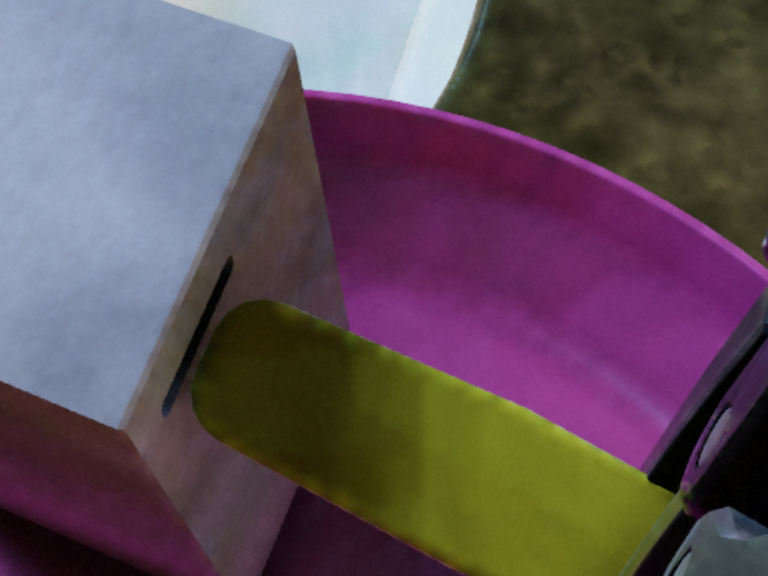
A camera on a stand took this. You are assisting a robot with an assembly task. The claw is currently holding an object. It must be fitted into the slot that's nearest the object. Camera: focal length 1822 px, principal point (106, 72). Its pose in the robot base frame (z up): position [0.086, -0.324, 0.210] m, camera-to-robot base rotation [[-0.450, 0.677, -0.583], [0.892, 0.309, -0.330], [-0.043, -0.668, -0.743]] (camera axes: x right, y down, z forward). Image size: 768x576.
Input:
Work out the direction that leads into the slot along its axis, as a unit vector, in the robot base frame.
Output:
[0.00, -1.00, 0.00]

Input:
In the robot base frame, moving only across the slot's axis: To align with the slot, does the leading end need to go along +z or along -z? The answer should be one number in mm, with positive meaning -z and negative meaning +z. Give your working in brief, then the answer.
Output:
Move toward the bottom of the picture ≈ -0.9 mm, along [0.86, 0.00, -0.51]
Move to the far side ≈ -1.5 mm, along [-0.51, 0.00, -0.86]
z: -0.9 × -0.51 + -1.5 × -0.86 = 1.7 mm
So: -1.7

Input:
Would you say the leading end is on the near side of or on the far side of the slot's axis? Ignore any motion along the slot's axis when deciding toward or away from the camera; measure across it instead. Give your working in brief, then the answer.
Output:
Leading end at (205, 348), slot at (198, 335)
Gap along the axis ≈ 0.8 mm
Pushed straight in, it lands at (198, 345)
Its miss has a component of 3.7 px to the far side
Scale that way ≈ 2.5 px/mm
Offset = 3.7 / 2.5 = 1.5 mm
So: Far side

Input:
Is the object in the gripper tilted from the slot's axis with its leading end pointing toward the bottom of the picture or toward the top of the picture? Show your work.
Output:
Leading end at (205, 348)
30 mm back along its center line: (499, 495)
If it were straight, that would be at (509, 468)
The difference has a component of 28.7 px toward the bottom of the picture
At about 11.17 px/mm, that's 28.7 / 11.17 = 2.6 mm
Its back end leans asin(2.6 / 30) = 5° that way, so its leading end points toward the top of the picture
So: Up

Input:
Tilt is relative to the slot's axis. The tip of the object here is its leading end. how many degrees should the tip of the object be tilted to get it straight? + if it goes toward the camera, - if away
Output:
-5°

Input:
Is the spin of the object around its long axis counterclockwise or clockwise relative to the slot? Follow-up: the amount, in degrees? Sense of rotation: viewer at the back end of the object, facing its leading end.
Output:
Counterclockwise, 8 degrees

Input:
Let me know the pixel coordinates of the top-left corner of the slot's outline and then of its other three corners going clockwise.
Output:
(230, 251), (234, 265), (165, 420), (159, 410)

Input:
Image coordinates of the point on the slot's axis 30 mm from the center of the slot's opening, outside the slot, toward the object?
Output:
(503, 455)

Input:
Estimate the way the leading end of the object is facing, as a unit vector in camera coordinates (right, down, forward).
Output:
[-0.88, -0.40, 0.26]

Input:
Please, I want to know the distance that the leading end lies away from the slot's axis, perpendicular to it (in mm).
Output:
1.7 mm
